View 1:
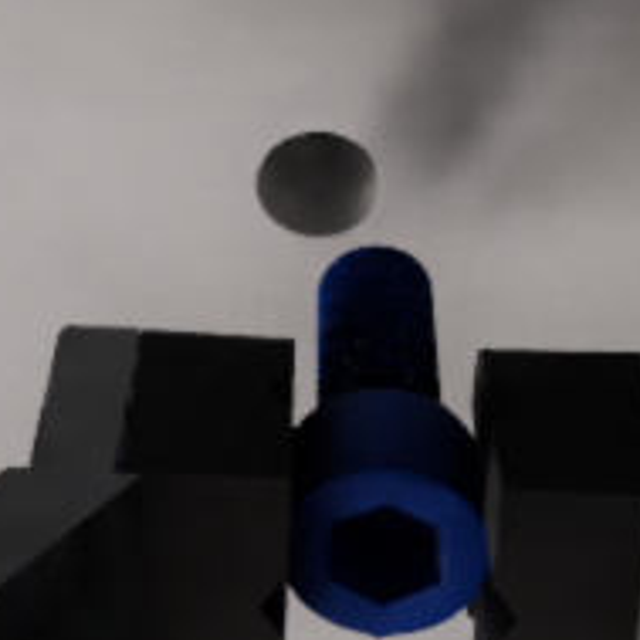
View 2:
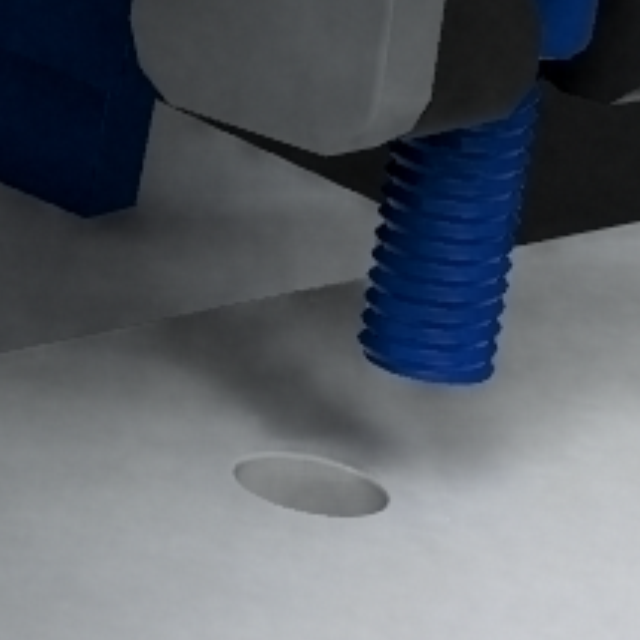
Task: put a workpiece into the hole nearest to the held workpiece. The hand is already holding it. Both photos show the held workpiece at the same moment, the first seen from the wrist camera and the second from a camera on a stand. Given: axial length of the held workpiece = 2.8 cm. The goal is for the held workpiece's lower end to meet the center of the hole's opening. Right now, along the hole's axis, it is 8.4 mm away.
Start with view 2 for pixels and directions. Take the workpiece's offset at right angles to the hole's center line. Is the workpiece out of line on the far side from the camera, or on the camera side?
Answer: On the far side from the camera, 1 mm.
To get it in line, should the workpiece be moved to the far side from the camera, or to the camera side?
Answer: To the camera side, 1 mm.
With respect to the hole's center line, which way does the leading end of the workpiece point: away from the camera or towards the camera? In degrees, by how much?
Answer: 2 degrees towards
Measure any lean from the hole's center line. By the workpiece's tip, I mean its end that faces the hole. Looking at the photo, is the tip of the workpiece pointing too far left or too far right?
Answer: It's pointing too far right.
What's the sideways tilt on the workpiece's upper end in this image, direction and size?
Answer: Left, 2°
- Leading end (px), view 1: (374, 289)
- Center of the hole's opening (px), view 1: (318, 185)
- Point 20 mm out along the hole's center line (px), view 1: (316, 352)
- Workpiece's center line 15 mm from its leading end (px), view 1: (379, 418)
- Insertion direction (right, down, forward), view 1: [0.07, -0.46, 0.89]
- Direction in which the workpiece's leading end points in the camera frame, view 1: [0.07, -0.42, 0.91]
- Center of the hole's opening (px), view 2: (311, 483)
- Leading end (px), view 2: (424, 360)
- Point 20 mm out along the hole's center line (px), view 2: (376, 162)
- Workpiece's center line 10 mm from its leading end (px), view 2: (451, 197)
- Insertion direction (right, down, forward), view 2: [-0.24, 0.89, 0.38]
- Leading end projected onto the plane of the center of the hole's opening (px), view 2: (397, 492)
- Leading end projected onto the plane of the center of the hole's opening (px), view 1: (372, 223)
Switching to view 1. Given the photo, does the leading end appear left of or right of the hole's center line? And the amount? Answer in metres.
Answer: 0.004 m right
